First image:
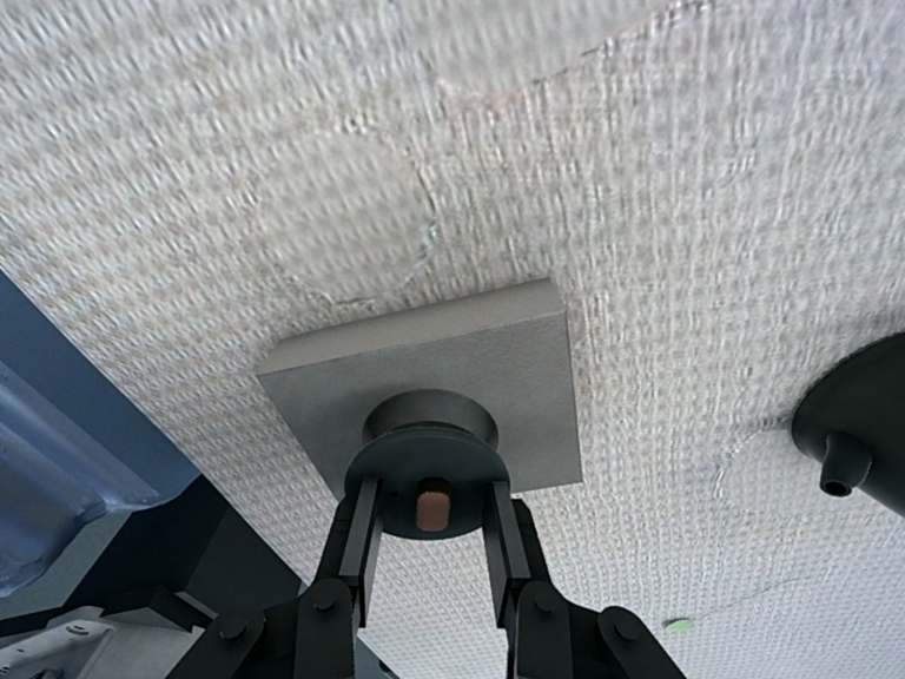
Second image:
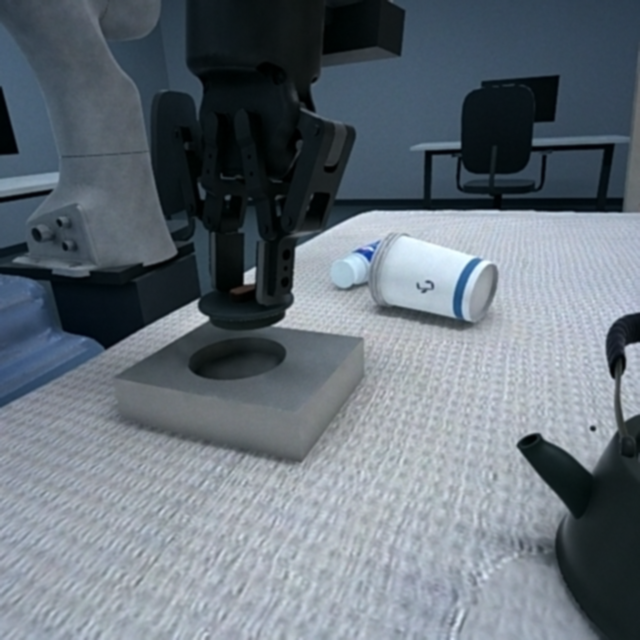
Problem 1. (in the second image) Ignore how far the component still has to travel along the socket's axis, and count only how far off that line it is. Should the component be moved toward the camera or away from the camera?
toward the camera
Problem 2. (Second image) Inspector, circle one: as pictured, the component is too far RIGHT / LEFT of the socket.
Right
